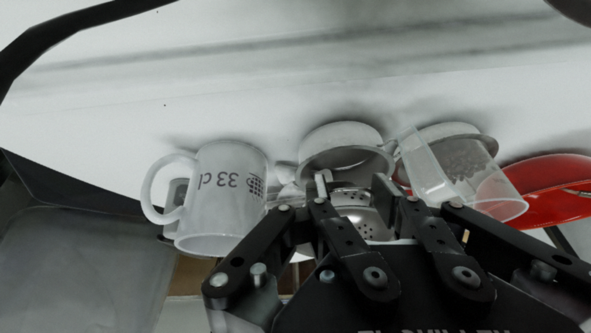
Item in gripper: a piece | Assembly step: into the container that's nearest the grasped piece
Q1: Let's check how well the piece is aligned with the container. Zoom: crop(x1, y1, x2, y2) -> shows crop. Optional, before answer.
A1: crop(210, 40, 430, 260)
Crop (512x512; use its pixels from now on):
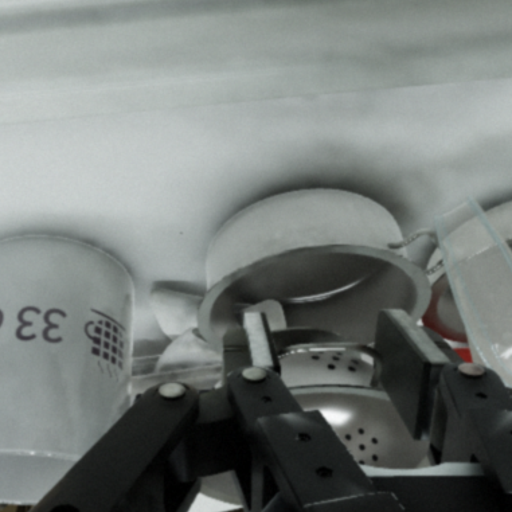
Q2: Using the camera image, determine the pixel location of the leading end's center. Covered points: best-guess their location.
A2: [292, 368]
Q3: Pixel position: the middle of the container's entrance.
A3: [311, 316]
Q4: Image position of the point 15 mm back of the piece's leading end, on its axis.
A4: [296, 399]
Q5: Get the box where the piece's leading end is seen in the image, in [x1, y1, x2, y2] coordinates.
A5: [225, 326, 361, 402]
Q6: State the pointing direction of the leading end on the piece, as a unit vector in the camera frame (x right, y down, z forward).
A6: [0.00, -0.75, 0.66]
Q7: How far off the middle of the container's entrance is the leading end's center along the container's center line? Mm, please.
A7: 23.1 mm
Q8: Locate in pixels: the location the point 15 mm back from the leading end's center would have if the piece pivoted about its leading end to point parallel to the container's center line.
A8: [297, 402]
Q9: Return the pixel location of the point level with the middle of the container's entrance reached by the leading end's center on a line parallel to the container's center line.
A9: [286, 320]
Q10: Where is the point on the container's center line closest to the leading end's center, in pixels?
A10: [318, 364]
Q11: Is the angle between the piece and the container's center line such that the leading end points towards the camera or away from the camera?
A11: away
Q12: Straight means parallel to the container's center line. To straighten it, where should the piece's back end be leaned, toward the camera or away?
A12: It should be leaned away from the camera.
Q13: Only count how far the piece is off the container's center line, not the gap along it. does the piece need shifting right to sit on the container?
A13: yes
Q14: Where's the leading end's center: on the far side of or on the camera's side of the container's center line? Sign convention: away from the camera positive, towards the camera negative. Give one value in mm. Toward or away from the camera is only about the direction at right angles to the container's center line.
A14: +0.7
